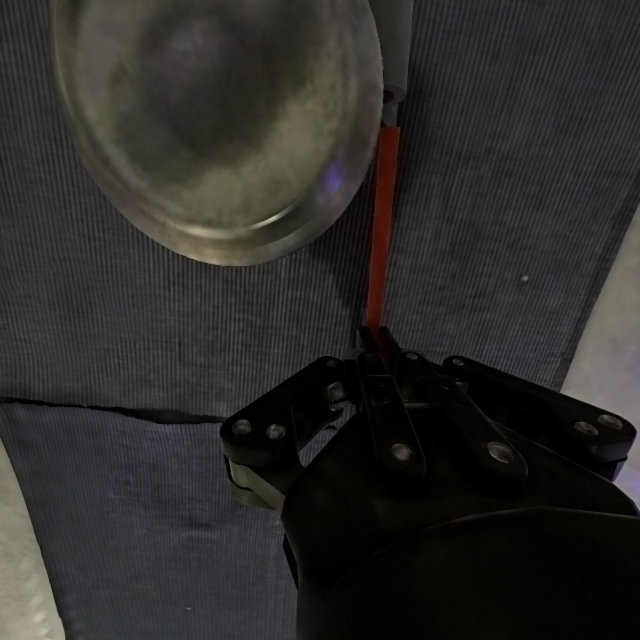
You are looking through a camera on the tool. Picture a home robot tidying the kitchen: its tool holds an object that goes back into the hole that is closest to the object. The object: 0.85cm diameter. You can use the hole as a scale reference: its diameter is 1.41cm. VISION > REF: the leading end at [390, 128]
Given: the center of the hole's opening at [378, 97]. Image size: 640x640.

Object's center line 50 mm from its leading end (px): [380, 241]
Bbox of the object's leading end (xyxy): [380, 126, 399, 131]
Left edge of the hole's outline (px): [362, 99]
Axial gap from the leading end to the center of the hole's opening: 11 mm
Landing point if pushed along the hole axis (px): [392, 98]
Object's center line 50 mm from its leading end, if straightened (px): [382, 242]

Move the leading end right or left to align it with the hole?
Left

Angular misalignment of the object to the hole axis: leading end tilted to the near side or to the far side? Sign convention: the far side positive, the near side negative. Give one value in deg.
-5.9

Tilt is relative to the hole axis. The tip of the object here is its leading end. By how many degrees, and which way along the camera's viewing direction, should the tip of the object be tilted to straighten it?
5.9° away from the camera

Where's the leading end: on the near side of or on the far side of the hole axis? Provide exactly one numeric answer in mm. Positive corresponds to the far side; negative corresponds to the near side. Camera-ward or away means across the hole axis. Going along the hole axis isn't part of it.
2

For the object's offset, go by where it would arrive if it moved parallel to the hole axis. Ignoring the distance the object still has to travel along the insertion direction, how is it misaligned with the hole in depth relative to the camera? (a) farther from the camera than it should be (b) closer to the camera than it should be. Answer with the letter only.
a
